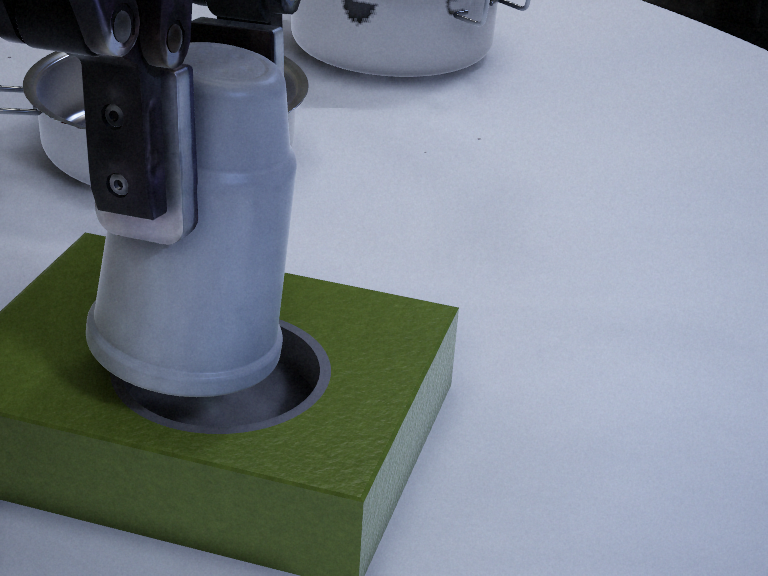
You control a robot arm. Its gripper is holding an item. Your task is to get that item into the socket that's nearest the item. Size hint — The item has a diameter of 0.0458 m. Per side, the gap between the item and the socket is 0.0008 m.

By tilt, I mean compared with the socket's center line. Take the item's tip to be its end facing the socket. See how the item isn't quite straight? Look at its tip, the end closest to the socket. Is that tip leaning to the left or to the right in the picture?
Left
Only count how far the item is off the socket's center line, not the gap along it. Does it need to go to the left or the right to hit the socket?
right
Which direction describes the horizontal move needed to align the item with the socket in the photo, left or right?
Right
